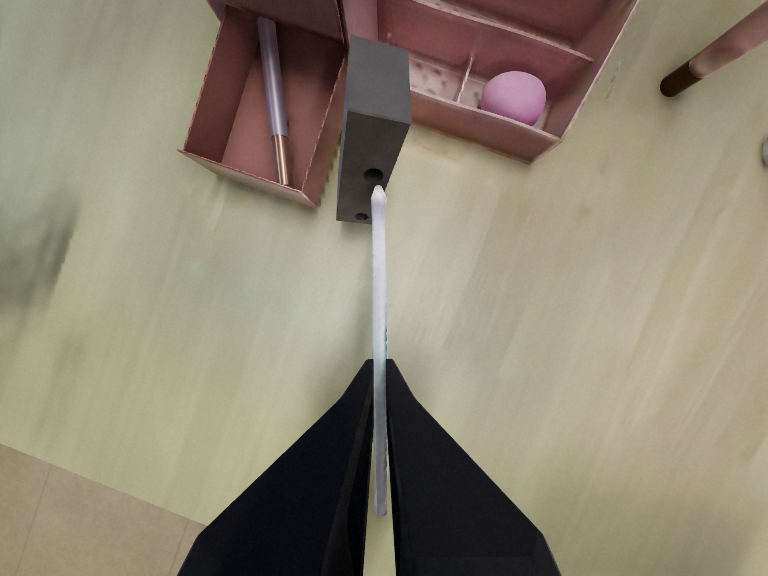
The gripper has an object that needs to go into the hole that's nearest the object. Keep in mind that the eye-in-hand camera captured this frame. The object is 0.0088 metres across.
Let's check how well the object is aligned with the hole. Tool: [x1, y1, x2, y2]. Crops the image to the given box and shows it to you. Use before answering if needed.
[330, 140, 430, 240]
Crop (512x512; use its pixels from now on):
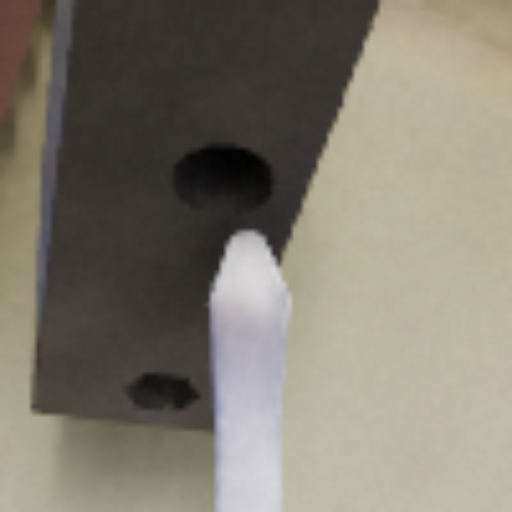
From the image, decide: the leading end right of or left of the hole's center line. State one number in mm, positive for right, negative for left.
3
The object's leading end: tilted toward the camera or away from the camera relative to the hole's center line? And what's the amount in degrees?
Away, 4 degrees
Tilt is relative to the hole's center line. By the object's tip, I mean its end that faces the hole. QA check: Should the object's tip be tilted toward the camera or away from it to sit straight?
The tip should be tilted 4° toward the camera.
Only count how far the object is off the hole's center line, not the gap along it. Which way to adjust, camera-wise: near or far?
Near.
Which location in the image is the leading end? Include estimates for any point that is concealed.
[247, 243]
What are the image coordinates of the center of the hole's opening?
[223, 181]
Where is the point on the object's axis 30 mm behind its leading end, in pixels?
[249, 483]
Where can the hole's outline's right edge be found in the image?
[275, 182]
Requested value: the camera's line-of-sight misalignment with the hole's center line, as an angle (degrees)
51 degrees
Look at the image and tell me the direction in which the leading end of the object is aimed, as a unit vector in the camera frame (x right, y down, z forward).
[-0.01, -0.95, 0.32]
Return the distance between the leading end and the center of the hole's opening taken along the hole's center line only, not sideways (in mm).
2 mm
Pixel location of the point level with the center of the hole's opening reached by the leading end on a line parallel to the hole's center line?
[247, 224]
